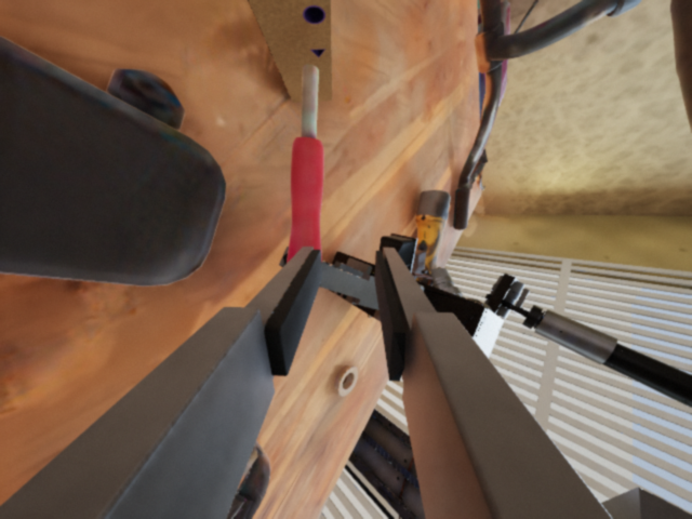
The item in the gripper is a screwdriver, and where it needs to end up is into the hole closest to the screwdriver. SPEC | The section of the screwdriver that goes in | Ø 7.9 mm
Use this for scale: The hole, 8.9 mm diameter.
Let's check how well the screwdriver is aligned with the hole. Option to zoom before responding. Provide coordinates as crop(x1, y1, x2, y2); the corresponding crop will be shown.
crop(210, 0, 410, 200)
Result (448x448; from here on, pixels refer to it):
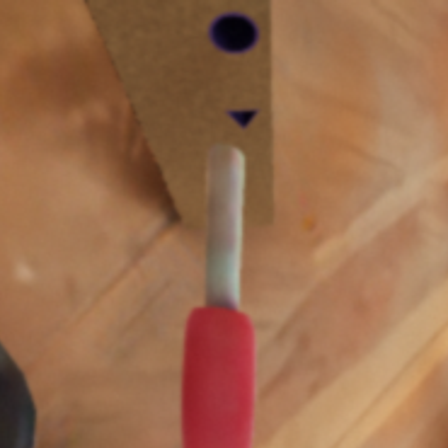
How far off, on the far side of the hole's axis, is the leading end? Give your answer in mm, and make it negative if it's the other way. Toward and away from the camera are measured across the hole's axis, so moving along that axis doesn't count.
-1
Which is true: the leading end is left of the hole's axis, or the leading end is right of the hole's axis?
left
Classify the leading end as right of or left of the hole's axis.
left
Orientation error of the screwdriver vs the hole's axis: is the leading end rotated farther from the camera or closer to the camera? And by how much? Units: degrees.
farther, 0.4°
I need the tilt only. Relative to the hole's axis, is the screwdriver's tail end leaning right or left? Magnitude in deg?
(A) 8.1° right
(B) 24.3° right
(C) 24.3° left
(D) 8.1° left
D
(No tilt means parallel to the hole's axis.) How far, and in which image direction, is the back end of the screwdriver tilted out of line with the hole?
8.1° to the left
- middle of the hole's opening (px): (234, 34)
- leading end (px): (226, 154)
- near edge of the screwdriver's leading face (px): (224, 143)
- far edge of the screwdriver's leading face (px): (227, 164)
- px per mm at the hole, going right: 4.9
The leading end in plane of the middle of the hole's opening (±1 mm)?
no
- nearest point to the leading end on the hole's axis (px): (243, 155)
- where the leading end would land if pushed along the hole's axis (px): (215, 31)
